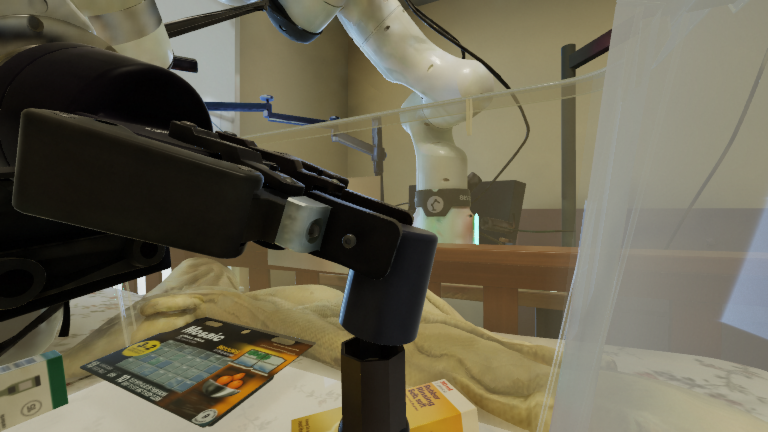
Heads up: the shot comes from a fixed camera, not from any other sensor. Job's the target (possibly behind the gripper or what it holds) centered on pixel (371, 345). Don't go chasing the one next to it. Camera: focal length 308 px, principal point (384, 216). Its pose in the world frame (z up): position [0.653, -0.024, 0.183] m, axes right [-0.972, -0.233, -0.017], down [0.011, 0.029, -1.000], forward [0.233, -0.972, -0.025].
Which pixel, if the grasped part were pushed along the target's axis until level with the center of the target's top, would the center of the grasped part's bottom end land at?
(378, 346)
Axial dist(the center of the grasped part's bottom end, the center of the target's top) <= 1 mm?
No
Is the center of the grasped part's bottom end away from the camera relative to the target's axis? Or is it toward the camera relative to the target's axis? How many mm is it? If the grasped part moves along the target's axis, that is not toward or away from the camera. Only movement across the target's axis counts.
Toward, 1.0 mm
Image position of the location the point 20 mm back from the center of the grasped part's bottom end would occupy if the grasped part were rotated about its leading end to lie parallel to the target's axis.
(377, 278)
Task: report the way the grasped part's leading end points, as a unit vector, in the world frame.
[0.23, 0.01, -0.97]
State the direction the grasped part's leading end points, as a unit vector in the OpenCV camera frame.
[-0.21, 0.98, 0.06]
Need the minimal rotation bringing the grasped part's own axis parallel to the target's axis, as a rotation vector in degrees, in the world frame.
[-1, 13, 0]
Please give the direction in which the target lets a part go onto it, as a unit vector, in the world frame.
[0.00, 0.00, -1.00]
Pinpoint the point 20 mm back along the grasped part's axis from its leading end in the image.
(387, 280)
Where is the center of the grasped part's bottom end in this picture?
(377, 324)
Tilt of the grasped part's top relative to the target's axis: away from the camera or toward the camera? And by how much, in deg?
Toward, 2.8 degrees
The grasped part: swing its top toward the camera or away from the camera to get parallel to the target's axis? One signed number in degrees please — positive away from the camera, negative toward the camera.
2.8
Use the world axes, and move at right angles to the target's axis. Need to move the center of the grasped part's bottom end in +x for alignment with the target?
Yes
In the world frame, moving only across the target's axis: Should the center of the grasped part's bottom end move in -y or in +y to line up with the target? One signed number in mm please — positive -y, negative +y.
0.2
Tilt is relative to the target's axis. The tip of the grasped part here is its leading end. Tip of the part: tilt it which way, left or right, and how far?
13.0° to the right
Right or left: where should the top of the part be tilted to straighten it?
left
